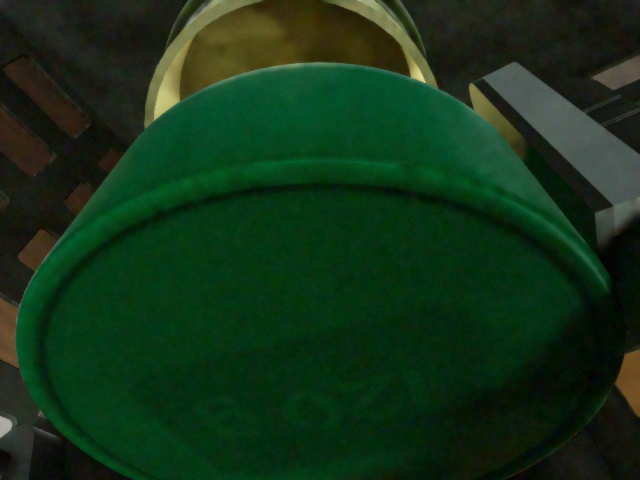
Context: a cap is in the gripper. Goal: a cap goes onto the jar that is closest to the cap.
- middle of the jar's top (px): (297, 157)
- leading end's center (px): (320, 283)
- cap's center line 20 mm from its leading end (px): (321, 395)
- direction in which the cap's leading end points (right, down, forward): [0.00, -0.61, 0.79]
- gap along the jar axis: 29.9 mm
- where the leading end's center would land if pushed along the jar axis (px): (315, 186)
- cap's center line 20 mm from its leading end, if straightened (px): (326, 398)
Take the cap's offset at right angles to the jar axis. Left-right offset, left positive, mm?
-3.7 mm
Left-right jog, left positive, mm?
3.7 mm
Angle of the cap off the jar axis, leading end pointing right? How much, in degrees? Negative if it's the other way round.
2
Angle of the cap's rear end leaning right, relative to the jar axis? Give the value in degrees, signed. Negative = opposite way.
-2
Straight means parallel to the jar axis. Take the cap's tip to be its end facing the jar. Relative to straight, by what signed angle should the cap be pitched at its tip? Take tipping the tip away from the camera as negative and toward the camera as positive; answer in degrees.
+2°
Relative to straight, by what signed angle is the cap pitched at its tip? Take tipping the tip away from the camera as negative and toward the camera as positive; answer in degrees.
-2°
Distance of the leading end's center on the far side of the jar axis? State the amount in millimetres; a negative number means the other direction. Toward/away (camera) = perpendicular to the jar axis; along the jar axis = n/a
7.2
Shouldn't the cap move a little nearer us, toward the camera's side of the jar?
Yes
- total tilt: 3 deg
